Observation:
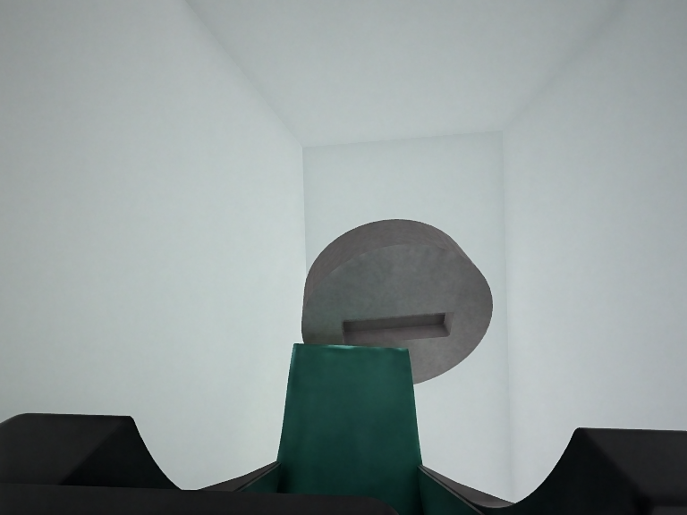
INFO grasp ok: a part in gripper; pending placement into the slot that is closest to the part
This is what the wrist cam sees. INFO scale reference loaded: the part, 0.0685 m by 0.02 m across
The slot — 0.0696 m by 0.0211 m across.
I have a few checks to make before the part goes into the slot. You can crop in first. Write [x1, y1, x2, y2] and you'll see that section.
[200, 135, 580, 515]
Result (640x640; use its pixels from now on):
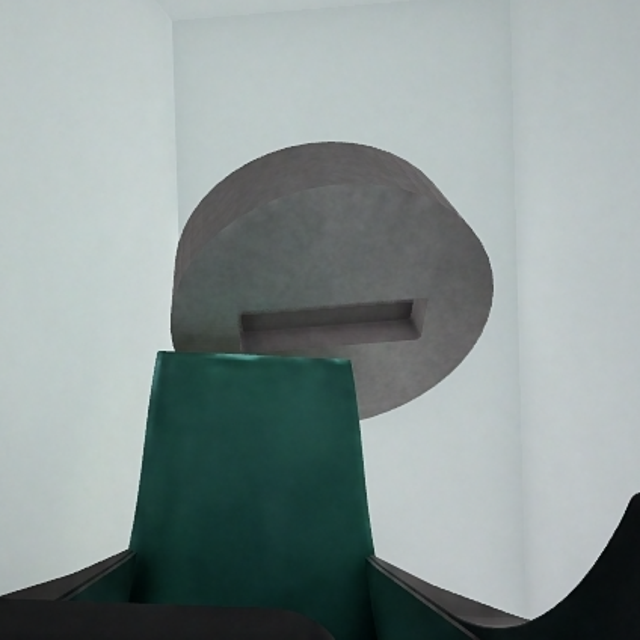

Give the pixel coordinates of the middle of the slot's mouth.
(332, 326)

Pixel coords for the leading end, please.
(253, 370)

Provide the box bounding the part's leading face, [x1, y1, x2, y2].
[157, 349, 351, 389]

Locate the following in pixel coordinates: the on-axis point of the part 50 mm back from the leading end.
(250, 522)

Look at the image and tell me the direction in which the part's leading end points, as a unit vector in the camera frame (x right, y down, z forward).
[0.03, -0.61, 0.79]

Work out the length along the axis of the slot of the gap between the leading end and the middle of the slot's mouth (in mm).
9.6 mm

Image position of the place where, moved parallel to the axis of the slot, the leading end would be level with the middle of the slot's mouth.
(250, 350)

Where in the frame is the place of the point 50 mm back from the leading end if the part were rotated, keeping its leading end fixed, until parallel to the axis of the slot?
(268, 511)

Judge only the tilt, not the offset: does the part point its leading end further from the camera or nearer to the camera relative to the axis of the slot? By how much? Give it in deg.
nearer, 6°

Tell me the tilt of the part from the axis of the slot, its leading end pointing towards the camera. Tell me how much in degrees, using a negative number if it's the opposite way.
6

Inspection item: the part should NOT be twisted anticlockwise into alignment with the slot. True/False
False

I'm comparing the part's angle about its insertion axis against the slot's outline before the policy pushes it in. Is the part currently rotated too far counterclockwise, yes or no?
No.

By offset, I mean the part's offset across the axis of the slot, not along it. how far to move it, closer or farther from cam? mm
closer, 4.4 mm

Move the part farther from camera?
No

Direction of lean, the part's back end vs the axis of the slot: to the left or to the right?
left

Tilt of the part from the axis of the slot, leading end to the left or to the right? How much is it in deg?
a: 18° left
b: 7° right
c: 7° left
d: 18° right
b

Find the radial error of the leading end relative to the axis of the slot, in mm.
32.3 mm

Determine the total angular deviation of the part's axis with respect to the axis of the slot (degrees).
9°
